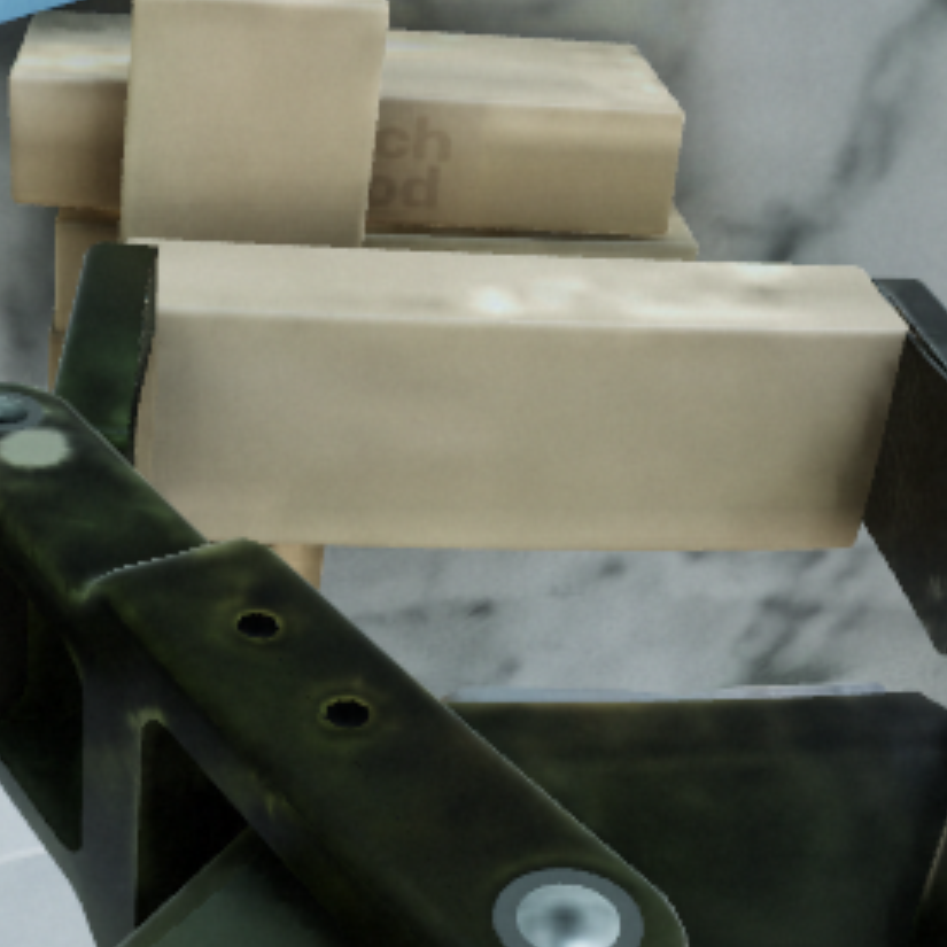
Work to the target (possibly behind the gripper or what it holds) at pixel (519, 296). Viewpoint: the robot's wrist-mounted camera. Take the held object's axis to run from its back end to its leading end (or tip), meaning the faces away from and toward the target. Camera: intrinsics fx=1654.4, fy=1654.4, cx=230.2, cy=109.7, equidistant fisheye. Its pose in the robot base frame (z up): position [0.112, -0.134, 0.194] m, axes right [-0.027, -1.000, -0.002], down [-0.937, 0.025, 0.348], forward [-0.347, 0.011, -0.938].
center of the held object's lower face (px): (493, 365)
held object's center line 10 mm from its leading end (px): (506, 414)
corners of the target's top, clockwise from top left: (343, 230), (703, 242), (683, 356), (334, 347)
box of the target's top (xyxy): [334, 230, 703, 356]
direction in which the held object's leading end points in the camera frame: [0.01, -0.33, 0.94]
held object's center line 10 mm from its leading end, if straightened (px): (507, 415)
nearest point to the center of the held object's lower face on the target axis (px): (554, 397)
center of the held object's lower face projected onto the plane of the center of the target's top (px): (464, 265)

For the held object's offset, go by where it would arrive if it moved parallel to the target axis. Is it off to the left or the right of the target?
left

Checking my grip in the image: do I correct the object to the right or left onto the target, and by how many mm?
Right, 5.0 mm

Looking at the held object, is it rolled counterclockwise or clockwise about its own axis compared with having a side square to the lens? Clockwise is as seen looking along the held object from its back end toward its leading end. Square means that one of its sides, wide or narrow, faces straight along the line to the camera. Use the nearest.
clockwise

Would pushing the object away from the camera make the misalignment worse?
No

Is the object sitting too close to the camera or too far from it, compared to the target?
Too close

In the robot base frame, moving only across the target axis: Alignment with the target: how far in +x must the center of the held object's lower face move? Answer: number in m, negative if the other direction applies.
-0.0042

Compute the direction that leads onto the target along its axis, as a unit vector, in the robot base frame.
[0.00, 0.00, -1.00]

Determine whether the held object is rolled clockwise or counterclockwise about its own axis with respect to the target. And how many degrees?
0 degrees

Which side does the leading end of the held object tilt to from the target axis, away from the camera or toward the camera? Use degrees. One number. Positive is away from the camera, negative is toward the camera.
1

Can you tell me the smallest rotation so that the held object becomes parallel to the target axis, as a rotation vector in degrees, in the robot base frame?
[0, -1, 0]
